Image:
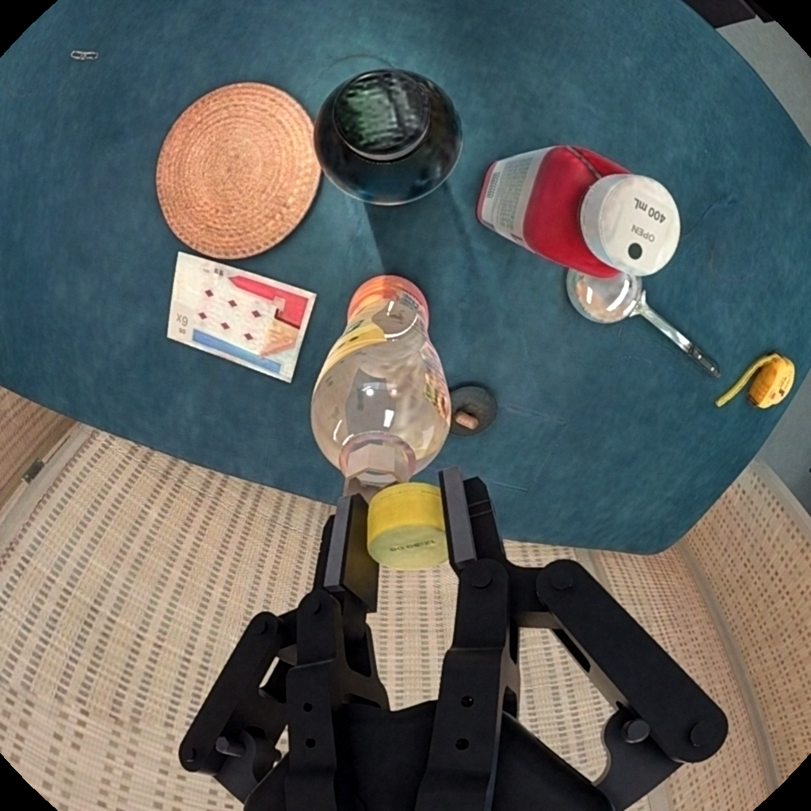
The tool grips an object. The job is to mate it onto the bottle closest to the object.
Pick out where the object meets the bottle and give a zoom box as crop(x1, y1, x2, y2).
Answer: crop(330, 420, 540, 630)
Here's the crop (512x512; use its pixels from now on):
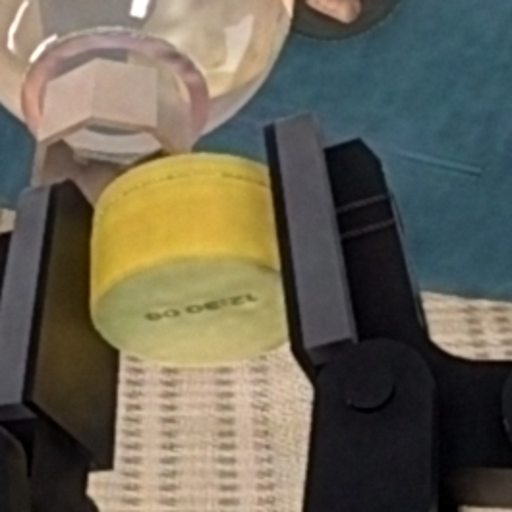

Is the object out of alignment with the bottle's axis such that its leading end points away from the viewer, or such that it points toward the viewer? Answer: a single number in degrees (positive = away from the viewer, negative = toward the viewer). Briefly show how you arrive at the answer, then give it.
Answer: If it were straight, the object would be seen about 49° from end-on
It's seen about 53° from end-on
Its tail end leans 53 - 49 = 4° away from the viewer, so its leading end points toward the viewer
Answer: -4

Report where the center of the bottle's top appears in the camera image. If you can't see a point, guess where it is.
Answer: (109, 175)

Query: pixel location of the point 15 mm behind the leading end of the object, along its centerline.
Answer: (202, 307)

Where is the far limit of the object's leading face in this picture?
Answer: (193, 275)

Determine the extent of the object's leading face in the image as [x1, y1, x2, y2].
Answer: [93, 152, 301, 275]

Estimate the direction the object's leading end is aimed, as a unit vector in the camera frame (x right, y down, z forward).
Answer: [-0.03, -0.60, 0.80]

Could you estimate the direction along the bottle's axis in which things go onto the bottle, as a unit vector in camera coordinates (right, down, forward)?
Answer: [-0.01, -0.54, 0.84]

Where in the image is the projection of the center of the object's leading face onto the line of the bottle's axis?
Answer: (106, 219)

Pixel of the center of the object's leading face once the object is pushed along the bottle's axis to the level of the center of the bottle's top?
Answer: (196, 176)
